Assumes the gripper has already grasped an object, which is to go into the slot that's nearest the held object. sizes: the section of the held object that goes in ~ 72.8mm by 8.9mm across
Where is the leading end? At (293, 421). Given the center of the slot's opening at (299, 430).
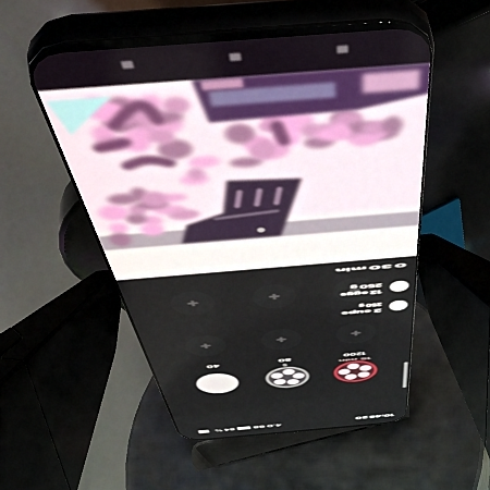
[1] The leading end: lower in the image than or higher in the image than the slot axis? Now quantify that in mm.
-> 0.1 mm lower
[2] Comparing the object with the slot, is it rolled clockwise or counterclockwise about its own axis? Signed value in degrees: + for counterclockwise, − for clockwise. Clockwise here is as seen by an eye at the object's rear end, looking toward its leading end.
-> -5.1
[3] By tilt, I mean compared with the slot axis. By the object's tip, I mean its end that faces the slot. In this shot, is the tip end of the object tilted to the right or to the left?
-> It's tilted to the left.
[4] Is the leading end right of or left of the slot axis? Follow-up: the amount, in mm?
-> 0.0 mm
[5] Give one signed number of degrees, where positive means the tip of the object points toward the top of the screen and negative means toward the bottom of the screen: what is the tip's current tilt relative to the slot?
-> -2.9
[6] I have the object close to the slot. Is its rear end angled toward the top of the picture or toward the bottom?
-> Top
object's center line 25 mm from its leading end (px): (287, 385)
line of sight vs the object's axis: 24.8 deg
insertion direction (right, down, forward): [0.19, 0.61, 0.77]
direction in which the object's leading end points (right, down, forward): [0.02, 0.66, 0.75]
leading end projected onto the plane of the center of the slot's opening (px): (299, 430)
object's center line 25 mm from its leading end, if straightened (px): (273, 390)
